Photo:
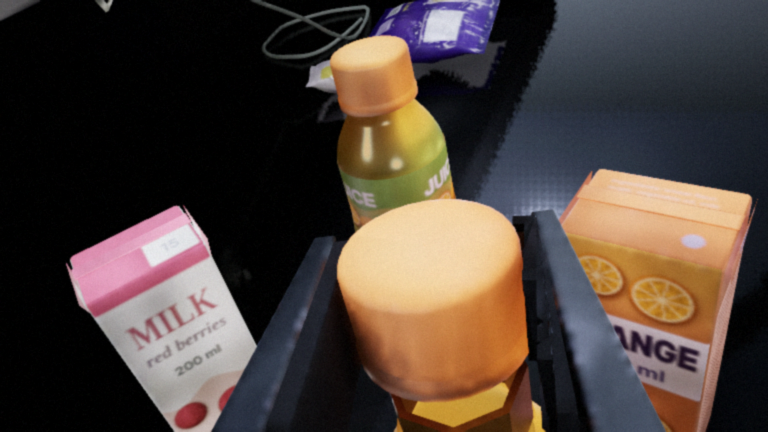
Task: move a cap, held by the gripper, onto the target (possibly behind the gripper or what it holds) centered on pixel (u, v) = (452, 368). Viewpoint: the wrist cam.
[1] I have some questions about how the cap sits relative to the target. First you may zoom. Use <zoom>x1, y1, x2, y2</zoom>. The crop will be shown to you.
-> <zoom>290, 152, 570, 432</zoom>
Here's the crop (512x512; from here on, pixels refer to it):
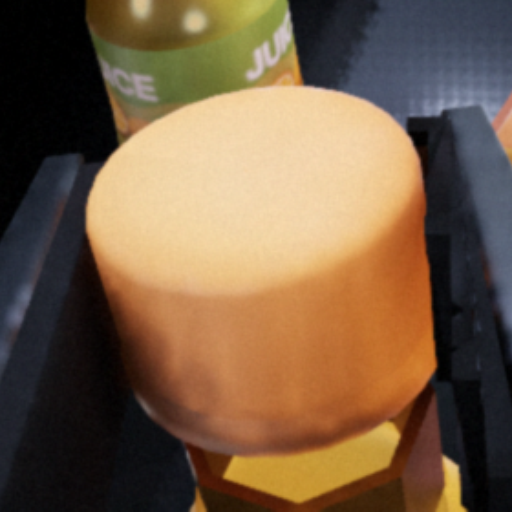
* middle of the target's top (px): [298, 396]
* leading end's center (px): [281, 329]
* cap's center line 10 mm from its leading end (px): [263, 250]
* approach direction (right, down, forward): [0.20, 0.78, 0.59]
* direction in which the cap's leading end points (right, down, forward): [0.22, 0.83, 0.52]
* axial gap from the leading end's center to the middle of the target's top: 5.8 mm
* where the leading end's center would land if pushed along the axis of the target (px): [290, 368]
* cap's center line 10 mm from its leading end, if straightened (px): [266, 256]
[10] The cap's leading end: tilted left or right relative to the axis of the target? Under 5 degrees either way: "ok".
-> ok
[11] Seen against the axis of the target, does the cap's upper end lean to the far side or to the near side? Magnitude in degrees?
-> 5.2 degrees to the far side
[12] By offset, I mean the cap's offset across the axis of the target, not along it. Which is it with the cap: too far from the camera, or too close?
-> Too far from the camera, 3.6 mm.
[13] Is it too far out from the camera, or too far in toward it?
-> Too far out from the camera, 3.6 mm.
